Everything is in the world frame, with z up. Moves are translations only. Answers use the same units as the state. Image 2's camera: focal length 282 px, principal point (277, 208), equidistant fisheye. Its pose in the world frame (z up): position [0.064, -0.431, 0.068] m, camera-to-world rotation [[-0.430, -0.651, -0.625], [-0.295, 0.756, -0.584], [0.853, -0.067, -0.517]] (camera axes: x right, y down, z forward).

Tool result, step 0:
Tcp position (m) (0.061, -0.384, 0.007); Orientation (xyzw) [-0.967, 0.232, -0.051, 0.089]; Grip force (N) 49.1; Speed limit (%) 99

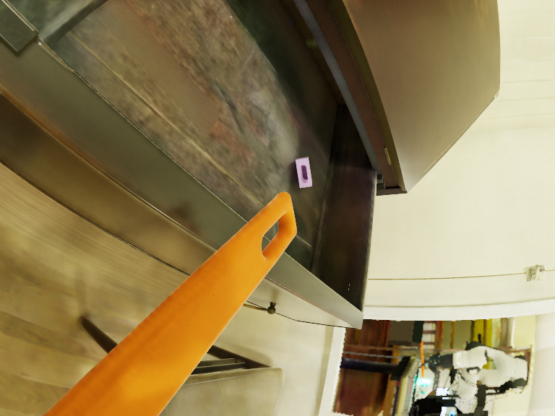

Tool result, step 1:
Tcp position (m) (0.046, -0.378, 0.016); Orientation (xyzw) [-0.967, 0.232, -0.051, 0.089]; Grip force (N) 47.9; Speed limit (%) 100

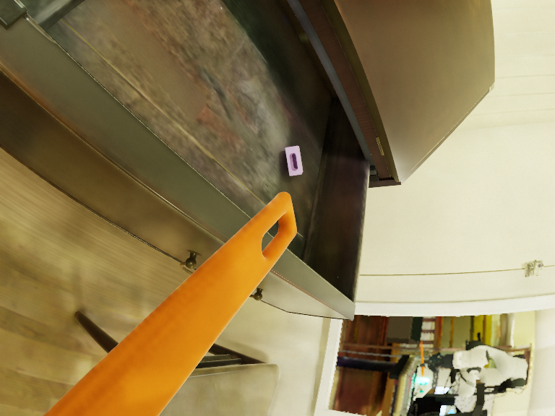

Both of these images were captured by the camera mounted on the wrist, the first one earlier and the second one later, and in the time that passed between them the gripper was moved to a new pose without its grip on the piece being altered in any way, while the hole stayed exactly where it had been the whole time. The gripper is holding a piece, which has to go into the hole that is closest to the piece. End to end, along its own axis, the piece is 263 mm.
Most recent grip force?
47.9 N
